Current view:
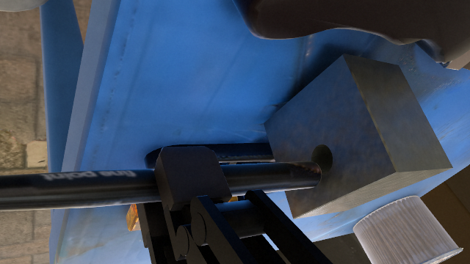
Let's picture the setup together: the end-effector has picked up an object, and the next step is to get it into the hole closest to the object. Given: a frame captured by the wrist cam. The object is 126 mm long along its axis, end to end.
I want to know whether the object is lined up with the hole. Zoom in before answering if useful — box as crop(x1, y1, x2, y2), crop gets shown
crop(230, 110, 360, 240)
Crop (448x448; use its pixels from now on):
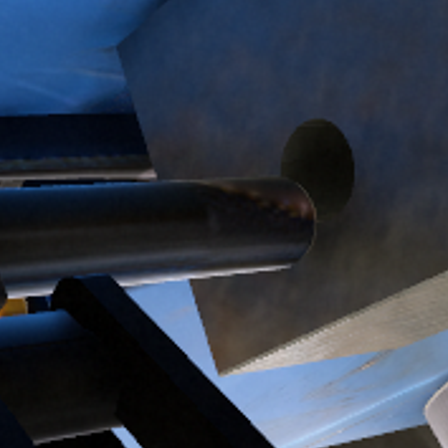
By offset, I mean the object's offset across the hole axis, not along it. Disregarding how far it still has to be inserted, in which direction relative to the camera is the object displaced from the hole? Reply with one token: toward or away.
away
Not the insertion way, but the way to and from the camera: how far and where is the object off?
3 mm too far from the camera
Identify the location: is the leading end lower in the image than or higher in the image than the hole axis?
Lower
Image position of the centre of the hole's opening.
(315, 169)
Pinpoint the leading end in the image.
(289, 221)
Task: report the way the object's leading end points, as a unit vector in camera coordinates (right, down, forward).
[0.84, 0.03, 0.55]
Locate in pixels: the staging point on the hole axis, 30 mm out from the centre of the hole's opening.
(119, 177)
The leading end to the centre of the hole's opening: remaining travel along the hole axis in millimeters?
2 mm
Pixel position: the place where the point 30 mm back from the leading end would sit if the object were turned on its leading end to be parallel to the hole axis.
(90, 235)
